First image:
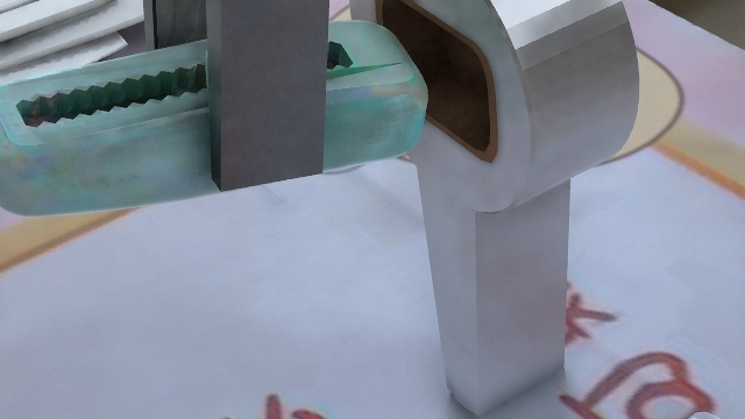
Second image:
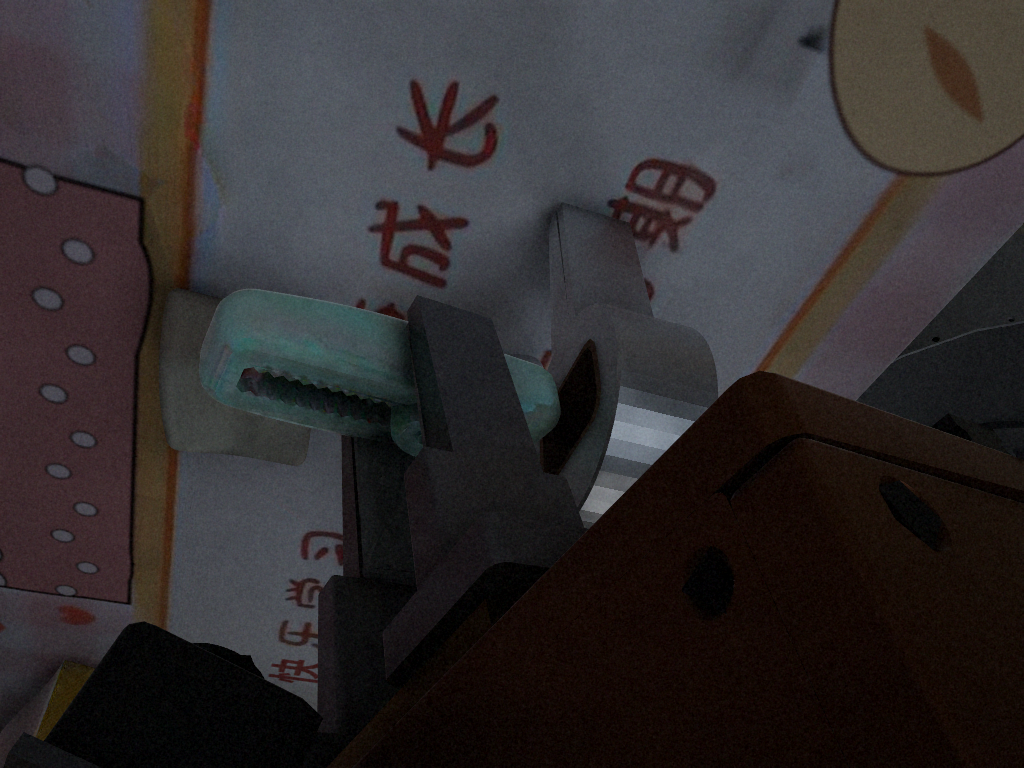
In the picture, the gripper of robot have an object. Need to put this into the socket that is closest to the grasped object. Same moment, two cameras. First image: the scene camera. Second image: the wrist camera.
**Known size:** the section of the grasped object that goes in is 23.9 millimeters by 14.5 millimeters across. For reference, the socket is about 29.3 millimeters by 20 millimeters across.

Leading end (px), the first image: [410, 79]
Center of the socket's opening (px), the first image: [434, 72]
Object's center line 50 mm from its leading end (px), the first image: [110, 134]
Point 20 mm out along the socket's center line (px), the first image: [333, 118]
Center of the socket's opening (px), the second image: [567, 415]
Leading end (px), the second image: [541, 419]
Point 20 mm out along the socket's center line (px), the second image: [480, 395]
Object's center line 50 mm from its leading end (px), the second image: [316, 365]
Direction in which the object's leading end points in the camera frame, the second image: [0.86, 0.22, 0.46]
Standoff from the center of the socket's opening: 5.5 mm
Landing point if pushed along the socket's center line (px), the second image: [565, 425]
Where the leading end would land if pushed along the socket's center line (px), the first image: [438, 66]
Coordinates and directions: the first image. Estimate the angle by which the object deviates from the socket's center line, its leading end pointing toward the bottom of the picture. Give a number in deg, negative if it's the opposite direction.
12.9
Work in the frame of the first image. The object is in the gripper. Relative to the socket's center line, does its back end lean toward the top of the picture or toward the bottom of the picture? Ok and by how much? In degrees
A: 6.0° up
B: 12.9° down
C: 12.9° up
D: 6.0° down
C
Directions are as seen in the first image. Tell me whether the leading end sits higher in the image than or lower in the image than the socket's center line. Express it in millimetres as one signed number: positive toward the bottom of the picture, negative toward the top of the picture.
-0.6
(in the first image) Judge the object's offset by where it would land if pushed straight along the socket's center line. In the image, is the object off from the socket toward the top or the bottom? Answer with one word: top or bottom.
top
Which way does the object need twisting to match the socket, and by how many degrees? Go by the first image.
Counterclockwise, 7.1°
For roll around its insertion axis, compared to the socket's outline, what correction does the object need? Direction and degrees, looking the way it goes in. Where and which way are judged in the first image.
Counterclockwise 7.1°
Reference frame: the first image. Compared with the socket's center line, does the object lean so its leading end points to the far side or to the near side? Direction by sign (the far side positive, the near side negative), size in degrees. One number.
-2.4
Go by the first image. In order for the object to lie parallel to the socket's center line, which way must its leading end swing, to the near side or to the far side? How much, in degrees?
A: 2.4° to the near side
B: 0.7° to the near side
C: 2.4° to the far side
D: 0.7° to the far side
C
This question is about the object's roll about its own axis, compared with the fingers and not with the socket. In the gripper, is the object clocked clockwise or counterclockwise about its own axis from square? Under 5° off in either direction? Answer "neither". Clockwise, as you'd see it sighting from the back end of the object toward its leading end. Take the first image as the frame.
Clockwise
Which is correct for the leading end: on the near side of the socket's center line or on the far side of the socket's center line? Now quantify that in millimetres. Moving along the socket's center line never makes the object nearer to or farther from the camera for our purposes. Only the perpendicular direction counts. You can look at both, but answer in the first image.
Near side, 2.0 mm
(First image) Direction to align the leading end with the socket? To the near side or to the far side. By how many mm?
Far side, 2.0 mm
